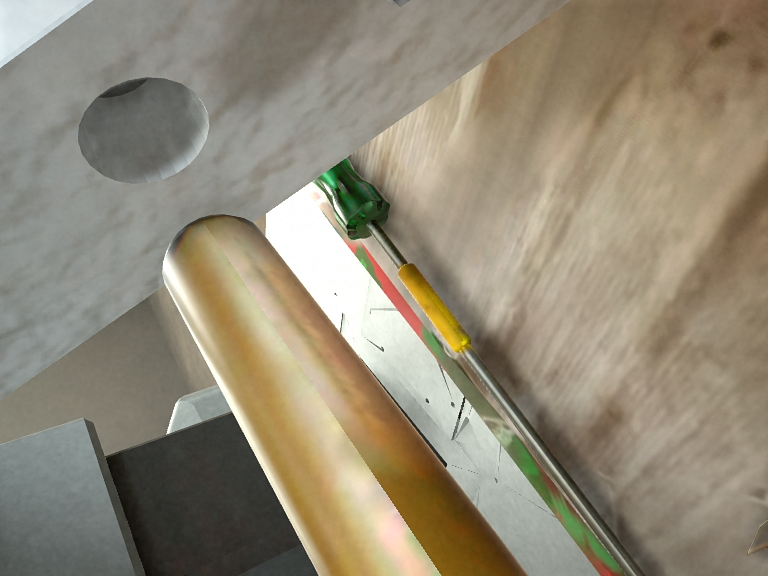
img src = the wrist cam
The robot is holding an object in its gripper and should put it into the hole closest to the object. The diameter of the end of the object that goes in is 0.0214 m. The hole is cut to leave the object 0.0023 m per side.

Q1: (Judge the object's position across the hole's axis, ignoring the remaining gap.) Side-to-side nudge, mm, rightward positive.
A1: -0.8 mm

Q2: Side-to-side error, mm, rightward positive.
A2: 0.8 mm

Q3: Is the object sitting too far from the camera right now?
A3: Yes

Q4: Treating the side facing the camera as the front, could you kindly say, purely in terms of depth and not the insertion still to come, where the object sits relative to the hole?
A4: Behind it

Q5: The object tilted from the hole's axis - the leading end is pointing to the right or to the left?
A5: left

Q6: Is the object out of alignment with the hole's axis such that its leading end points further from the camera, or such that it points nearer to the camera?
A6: further

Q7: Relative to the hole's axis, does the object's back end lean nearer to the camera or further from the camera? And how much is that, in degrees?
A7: 8 deg nearer
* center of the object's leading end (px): (209, 250)
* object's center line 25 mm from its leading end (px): (264, 337)
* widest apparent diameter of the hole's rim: 133 px
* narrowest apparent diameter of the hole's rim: 104 px
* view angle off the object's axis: 44 deg
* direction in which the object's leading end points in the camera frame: [-0.54, -0.63, 0.55]
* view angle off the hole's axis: 41 deg
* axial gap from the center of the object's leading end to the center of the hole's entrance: 26.5 mm
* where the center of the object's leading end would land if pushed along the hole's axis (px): (166, 163)
